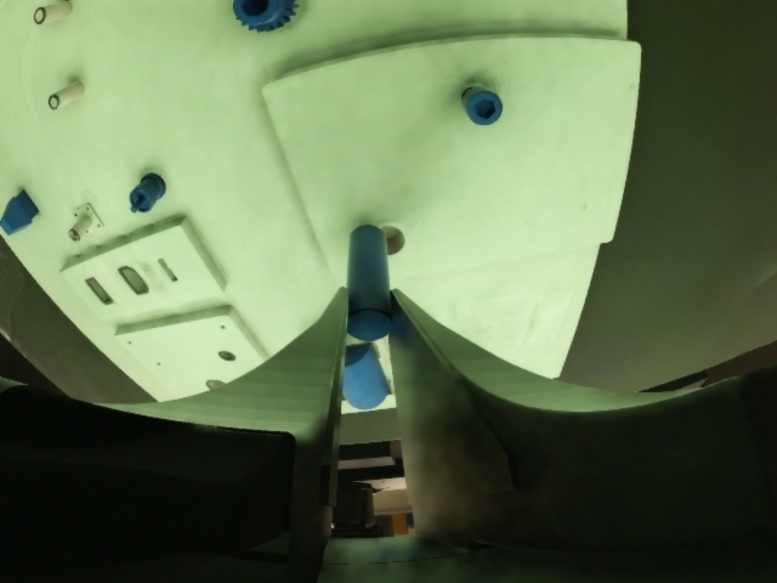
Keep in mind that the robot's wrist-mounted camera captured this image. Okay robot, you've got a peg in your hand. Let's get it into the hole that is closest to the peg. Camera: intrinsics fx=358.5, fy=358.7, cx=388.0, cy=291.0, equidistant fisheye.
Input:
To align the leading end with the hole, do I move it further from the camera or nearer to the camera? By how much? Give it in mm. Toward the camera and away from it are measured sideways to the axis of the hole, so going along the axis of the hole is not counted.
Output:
Further, 6.0 mm

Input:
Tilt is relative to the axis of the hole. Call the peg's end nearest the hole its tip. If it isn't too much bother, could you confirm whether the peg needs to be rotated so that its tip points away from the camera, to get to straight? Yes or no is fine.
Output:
No

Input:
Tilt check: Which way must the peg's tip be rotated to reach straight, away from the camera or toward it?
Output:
The tip must be rotated 3° toward the camera.

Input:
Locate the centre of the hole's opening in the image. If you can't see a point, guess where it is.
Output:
(386, 241)

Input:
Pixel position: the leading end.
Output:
(367, 239)

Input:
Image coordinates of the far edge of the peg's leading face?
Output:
(368, 254)

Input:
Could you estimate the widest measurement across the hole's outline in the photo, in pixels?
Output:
37 px

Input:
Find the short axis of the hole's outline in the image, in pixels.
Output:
29 px

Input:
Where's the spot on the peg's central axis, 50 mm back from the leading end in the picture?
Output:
(368, 326)

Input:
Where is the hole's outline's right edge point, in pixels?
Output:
(405, 240)

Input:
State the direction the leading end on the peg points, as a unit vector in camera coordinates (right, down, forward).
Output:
[-0.05, -0.67, 0.74]

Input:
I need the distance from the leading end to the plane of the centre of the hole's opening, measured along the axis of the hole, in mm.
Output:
6.2 mm

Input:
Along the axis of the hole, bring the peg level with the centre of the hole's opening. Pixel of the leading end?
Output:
(367, 231)

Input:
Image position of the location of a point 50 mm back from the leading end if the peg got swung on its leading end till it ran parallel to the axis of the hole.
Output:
(369, 331)

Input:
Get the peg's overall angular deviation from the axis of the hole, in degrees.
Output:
3°
